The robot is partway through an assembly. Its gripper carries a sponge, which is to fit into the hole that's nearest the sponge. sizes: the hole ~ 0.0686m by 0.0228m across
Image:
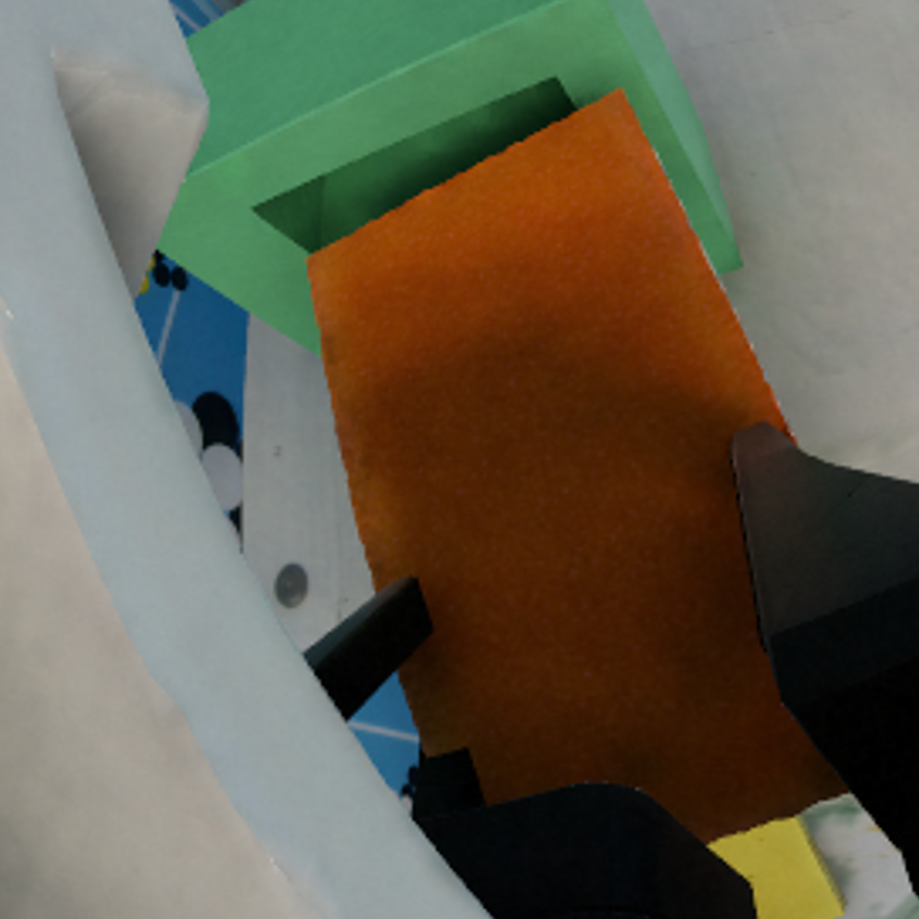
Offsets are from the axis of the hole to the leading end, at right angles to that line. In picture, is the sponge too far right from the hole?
Yes
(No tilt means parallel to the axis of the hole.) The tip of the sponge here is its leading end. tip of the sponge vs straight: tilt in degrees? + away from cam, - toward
-2.3°
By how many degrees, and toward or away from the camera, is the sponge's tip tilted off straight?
2.3 degrees, toward the camera.
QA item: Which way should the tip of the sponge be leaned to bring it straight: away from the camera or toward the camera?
The tip should be leaned 2.3° away from the camera.
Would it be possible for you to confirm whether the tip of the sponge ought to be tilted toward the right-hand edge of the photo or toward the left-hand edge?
It ought to be tilted toward the right-hand edge.
